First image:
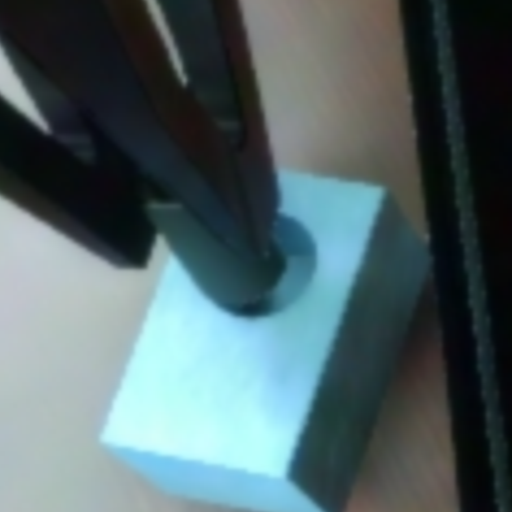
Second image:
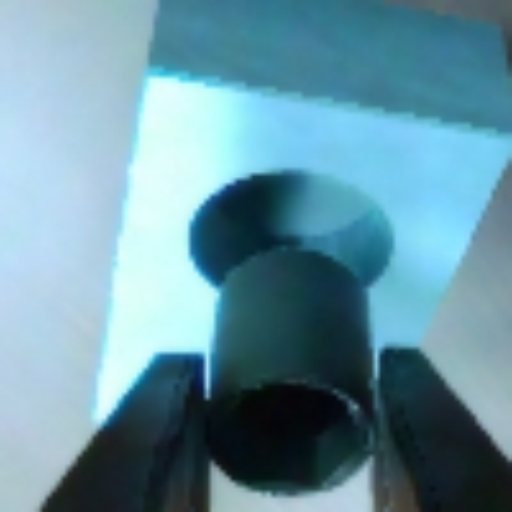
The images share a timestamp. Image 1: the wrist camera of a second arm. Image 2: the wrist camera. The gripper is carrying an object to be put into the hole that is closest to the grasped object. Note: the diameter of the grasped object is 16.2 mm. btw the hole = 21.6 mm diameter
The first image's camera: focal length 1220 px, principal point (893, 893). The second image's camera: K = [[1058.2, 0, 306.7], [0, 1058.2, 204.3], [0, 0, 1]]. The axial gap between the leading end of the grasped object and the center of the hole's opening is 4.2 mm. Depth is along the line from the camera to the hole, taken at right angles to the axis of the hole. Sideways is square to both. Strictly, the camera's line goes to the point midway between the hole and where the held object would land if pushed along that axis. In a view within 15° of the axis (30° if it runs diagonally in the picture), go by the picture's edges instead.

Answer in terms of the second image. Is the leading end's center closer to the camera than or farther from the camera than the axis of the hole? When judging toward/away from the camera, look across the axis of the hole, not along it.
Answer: farther

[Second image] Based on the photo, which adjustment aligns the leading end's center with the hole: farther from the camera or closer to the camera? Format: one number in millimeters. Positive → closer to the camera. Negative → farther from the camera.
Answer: 5.0

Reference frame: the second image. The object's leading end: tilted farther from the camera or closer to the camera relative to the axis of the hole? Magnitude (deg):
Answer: farther, 13 degrees

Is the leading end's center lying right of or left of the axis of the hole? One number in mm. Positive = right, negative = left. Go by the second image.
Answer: 0.4

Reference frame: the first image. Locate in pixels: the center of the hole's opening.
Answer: (259, 264)

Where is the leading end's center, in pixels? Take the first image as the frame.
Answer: (243, 273)

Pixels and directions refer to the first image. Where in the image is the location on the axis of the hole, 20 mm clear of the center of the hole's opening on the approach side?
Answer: (187, 179)

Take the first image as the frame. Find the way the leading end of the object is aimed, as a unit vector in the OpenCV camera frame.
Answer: [0.06, 0.39, 0.92]

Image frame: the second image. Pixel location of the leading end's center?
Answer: (293, 307)

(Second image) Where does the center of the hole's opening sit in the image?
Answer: (291, 245)

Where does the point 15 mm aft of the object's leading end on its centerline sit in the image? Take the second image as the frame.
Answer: (291, 407)

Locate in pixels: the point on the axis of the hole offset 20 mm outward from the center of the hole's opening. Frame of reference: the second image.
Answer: (286, 407)

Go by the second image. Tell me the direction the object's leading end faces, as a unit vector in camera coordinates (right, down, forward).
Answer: [0.00, -0.54, 0.84]

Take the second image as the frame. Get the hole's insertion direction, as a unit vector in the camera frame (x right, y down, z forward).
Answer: [0.01, -0.71, 0.71]

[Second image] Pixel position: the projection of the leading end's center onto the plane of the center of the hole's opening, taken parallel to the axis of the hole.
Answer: (294, 277)

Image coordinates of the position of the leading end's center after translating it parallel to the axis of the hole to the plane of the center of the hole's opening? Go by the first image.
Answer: (257, 289)

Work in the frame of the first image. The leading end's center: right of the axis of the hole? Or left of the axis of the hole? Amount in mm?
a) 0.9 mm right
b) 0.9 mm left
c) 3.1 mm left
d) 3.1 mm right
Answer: c
